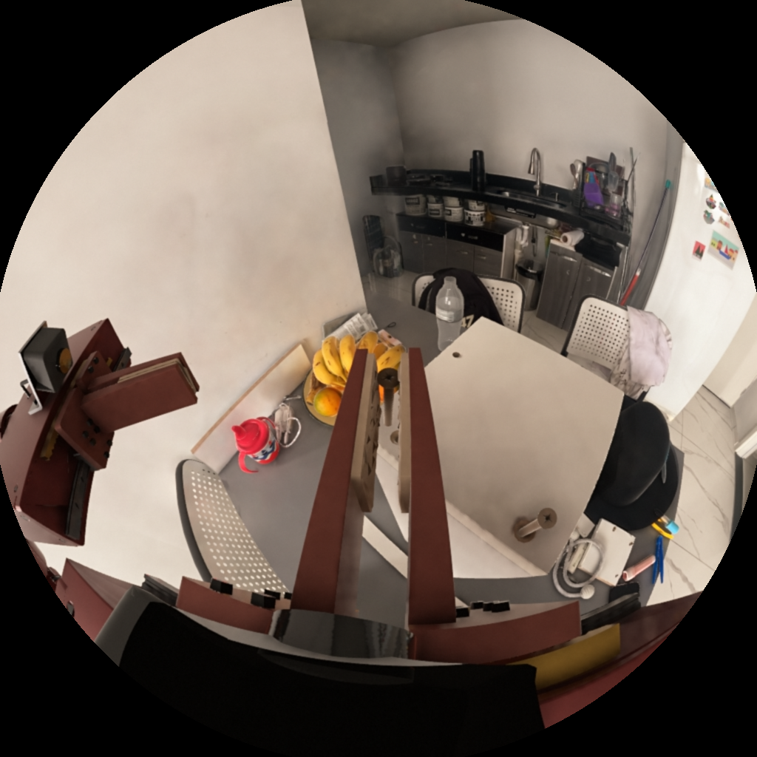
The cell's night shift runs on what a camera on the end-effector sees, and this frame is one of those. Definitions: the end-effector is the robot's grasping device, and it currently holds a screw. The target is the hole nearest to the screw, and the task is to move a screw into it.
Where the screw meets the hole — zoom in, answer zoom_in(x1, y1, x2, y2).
zoom_in(330, 370, 430, 470)
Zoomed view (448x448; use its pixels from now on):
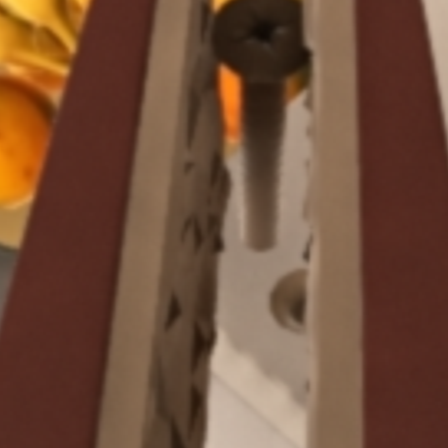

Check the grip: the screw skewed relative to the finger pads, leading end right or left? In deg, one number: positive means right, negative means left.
-4

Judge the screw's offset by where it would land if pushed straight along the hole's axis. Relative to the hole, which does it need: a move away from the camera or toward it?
away

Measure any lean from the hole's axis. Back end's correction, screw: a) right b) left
b

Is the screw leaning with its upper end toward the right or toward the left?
Its upper end is leaning toward the right.

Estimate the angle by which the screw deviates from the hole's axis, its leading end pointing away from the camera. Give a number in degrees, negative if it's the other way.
+9

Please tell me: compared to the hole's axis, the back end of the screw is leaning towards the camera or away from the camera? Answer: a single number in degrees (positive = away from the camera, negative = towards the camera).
-9

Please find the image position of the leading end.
(260, 255)

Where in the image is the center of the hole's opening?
(306, 300)

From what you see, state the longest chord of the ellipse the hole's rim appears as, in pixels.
64

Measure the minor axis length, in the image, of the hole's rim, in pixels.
54

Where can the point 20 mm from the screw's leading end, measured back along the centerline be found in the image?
(261, 152)

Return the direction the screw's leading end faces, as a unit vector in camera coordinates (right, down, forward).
[0.02, 0.56, 0.83]

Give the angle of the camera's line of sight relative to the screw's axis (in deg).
23

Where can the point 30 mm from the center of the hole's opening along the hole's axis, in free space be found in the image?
(275, 119)

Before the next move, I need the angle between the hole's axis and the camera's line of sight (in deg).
30

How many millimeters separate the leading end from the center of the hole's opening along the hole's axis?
13.2 mm

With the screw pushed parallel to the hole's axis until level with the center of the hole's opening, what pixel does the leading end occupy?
(275, 323)
